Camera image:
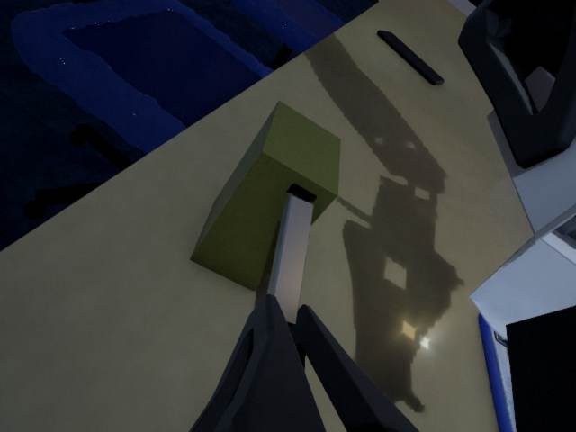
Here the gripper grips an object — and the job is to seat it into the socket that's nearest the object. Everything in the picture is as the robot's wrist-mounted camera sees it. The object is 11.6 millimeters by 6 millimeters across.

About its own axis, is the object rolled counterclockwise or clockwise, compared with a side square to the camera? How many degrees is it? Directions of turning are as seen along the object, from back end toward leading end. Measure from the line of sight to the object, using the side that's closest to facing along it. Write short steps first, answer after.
Across its leading end, its midline runs from [287, 198] to [311, 208]
Square to the camera, that would run from [286, 200] to [312, 205]
So it's rolled about 23° clockwise
Answer: 23 degrees clockwise
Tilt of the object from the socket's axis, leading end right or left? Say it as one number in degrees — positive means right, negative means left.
0
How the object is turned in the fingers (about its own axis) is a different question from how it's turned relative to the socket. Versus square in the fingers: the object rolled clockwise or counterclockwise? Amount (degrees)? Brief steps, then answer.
Across its leading end, its midline runs from [287, 198] to [311, 208]
Square in the fingers, that would run from [288, 197] to [311, 208]
So it's rolled about 2° counterclockwise
Answer: 2 degrees counterclockwise
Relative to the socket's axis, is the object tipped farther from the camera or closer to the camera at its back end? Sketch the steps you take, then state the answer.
Leading end at [299, 203]
30 mm back along its center line: [289, 265]
If it were straight, that would be at [292, 249]
The difference has a component of 19.5 px farther from the camera
At about 1.87 px/mm, that's 19.5 / 1.87 = 10.4 mm
Its back end leans asin(10.4 / 30) = 20° that way, so its leading end points closer to the camera
Answer: farther
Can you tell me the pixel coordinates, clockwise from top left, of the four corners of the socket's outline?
[293, 182], [318, 196], [309, 207], [284, 193]
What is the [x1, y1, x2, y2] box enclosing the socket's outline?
[284, 182, 318, 207]
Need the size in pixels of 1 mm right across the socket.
2.3
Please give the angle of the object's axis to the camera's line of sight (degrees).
57
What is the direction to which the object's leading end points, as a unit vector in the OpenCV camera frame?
[0.15, -0.84, 0.52]
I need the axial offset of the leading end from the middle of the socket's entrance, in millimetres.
6.5
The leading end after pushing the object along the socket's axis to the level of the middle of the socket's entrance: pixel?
[301, 194]
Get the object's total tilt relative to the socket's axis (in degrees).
20
